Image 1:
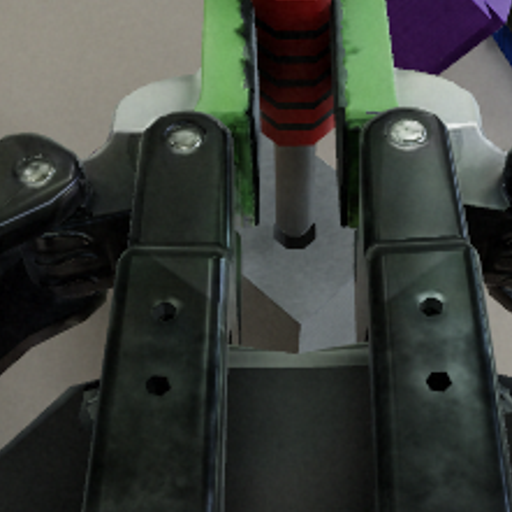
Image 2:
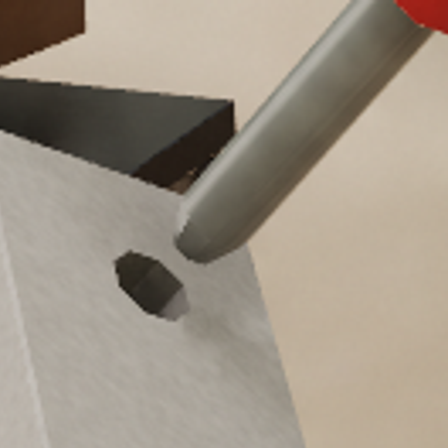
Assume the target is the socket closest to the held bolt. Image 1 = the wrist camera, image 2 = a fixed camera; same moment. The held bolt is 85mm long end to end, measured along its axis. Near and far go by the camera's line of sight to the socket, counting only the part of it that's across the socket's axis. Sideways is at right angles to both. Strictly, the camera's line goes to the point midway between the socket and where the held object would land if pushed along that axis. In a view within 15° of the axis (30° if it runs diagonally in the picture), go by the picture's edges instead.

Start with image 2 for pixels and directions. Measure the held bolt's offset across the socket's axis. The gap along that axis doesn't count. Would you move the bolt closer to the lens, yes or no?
Yes
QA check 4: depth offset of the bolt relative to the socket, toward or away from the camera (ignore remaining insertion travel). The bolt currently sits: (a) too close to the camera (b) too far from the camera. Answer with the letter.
b
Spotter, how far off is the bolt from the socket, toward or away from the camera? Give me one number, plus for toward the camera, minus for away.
-2.2 mm
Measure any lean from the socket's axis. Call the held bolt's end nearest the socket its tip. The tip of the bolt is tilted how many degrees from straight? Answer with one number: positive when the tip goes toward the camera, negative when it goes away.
-3°
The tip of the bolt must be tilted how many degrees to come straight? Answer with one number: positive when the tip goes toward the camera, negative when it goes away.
+3°
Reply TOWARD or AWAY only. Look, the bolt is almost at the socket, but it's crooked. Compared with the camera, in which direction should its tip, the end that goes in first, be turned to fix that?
TOWARD
